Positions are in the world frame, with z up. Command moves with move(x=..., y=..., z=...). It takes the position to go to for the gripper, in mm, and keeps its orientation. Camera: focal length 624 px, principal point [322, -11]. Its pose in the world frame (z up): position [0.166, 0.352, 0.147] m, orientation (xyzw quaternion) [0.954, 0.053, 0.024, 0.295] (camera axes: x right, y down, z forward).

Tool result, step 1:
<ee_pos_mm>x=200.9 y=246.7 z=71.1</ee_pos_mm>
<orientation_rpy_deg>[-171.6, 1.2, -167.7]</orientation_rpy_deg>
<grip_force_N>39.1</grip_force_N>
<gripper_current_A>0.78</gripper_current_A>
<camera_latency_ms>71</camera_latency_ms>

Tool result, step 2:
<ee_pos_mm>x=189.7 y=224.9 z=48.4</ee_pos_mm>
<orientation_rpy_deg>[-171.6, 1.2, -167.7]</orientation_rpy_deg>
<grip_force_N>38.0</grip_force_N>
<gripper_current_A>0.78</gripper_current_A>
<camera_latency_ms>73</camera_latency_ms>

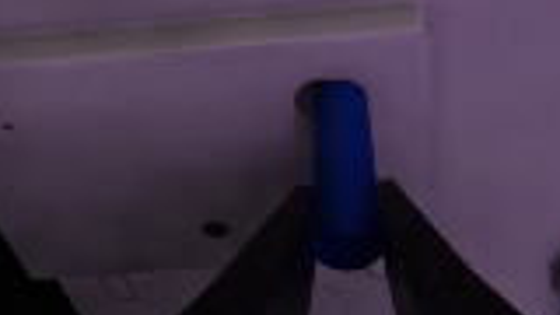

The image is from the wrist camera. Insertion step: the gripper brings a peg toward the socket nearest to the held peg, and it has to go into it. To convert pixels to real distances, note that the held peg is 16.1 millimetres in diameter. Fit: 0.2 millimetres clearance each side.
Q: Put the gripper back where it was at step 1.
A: move(x=200.9, y=246.7, z=71.1)
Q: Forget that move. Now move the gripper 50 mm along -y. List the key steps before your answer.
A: Now at x=189.7 y=224.9 z=48.4
Move by x=0.0 y=-50.0 z=0.0
x: 189.7 + 0.0 = 189.7
y: 224.9 - 50.0 = 174.9
z: 48.4 + 0.0 = 48.4
Answer: move(x=189.7, y=174.9, z=48.4)
